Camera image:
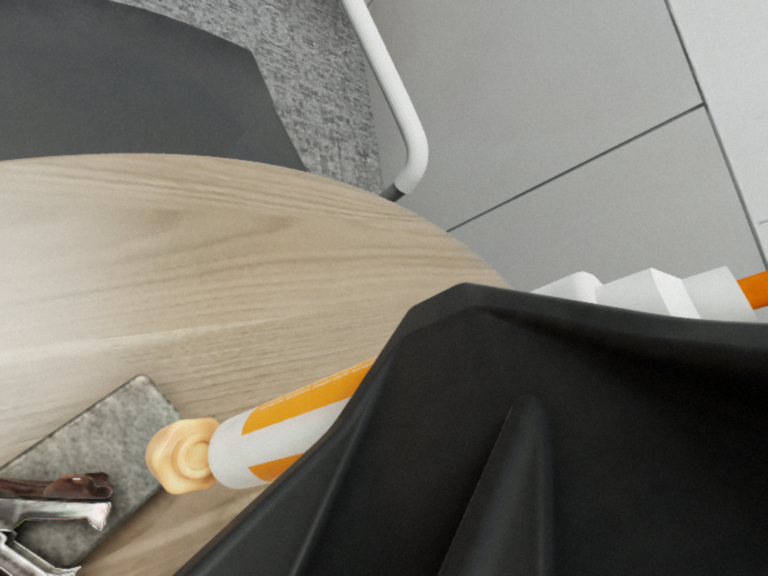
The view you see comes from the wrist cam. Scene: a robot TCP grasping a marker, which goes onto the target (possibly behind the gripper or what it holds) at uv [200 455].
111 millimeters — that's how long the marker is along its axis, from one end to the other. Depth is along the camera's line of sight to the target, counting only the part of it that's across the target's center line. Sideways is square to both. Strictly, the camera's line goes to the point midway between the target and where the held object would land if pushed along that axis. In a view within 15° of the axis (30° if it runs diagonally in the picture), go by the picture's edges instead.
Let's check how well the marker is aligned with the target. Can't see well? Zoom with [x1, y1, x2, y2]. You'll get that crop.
[140, 366, 350, 576]
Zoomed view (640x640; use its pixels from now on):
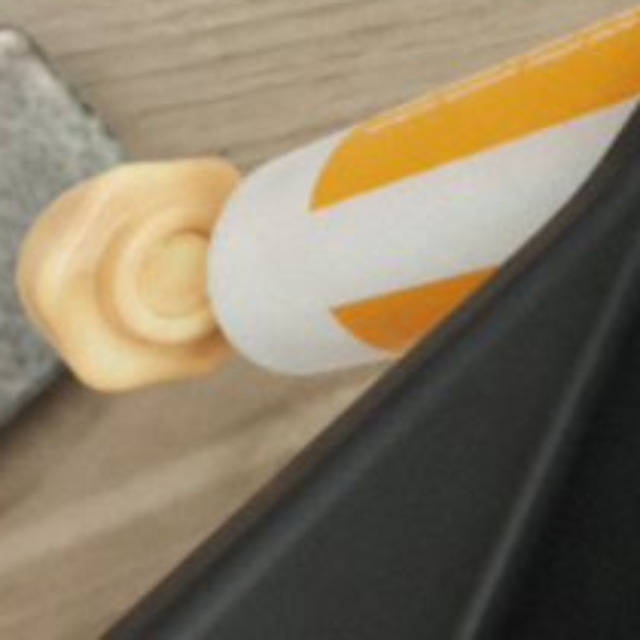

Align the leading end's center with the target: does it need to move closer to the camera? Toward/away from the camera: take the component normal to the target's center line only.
Yes

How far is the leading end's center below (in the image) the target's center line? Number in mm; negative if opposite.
-3

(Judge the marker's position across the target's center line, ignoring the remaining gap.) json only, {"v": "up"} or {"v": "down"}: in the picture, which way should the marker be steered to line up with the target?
{"v": "down"}

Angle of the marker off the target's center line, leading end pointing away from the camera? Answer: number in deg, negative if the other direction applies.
-6.0

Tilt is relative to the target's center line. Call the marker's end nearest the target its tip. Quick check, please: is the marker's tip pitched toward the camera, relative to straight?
Yes
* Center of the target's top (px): [185, 273]
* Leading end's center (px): [308, 259]
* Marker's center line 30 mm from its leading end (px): [522, 193]
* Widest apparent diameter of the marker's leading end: 225 px
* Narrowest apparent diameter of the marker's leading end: 193 px
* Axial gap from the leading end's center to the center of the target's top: 4 mm
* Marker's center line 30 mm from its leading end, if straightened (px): [467, 279]
